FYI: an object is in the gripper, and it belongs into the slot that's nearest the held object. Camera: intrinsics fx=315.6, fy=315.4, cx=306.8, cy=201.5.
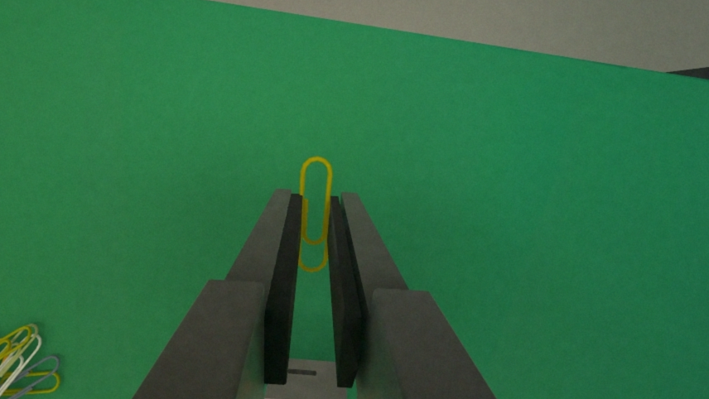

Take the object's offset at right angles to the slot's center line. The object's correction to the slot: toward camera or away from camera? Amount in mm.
Toward camera, 2.0 mm.
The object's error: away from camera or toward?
Away from the camera.
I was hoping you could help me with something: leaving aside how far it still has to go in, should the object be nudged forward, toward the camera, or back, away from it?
forward
